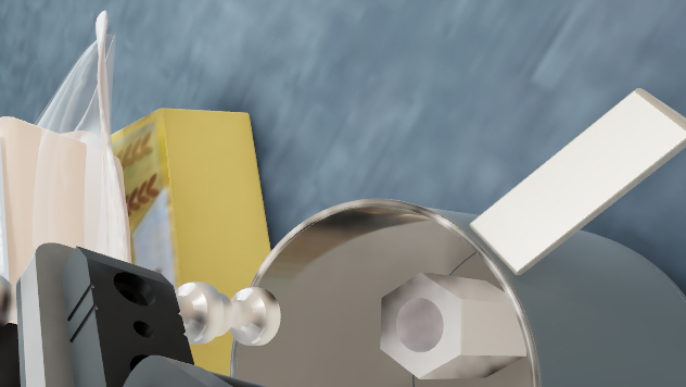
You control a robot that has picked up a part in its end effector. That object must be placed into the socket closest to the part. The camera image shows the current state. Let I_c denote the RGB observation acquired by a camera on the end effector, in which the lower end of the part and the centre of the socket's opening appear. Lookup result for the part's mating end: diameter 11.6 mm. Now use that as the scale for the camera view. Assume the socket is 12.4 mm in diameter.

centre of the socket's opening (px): [419, 325]
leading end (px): [260, 316]
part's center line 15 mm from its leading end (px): [208, 313]
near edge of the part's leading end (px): [282, 318]
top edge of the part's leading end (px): [262, 287]
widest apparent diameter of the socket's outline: 55 px
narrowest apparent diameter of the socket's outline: 47 px
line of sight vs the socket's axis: 31°
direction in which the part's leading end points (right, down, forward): [0.71, 0.12, 0.70]
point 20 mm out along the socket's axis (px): [369, 322]
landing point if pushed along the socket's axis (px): [385, 324]
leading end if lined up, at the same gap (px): [296, 317]
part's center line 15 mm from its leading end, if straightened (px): [207, 313]
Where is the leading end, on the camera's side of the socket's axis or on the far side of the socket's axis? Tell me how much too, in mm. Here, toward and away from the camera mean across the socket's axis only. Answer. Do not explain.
far side, 9.2 mm
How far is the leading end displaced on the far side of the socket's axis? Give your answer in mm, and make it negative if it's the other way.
9.2
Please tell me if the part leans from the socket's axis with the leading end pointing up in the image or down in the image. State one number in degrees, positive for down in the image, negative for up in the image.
0
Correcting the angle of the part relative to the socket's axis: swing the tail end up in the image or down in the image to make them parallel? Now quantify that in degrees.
0°
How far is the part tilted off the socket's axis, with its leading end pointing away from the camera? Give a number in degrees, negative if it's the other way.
0
